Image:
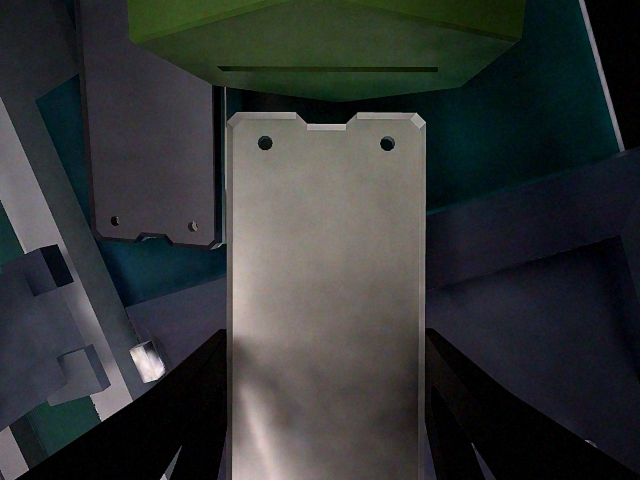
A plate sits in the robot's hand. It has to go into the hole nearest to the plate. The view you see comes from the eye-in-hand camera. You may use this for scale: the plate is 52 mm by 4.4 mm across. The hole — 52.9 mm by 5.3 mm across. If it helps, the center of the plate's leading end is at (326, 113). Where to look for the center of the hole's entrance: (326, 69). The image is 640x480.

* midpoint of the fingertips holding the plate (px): (325, 345)
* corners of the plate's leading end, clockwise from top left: (229, 110), (421, 111), (417, 116), (233, 115)
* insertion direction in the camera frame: [0.03, -0.98, -0.19]
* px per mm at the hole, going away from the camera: 1.0
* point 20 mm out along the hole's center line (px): (323, 154)
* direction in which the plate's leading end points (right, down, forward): [0.00, -1.00, -0.01]
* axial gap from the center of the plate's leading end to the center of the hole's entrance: 9.3 mm
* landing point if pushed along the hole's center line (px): (327, 76)
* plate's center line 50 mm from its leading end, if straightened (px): (321, 294)
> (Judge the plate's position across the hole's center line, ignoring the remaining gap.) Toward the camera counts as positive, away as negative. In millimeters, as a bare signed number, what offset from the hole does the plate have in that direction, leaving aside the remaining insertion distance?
-8.0
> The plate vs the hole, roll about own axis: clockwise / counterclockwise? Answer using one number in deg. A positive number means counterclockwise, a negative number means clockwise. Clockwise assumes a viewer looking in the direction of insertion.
-6
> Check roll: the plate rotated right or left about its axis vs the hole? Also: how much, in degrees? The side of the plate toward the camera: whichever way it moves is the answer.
right, 6°
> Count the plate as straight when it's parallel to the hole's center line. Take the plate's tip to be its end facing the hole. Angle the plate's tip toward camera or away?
toward
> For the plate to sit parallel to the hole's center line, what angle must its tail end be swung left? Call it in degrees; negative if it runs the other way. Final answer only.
1
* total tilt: 11°
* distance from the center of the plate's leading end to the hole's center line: 8.0 mm
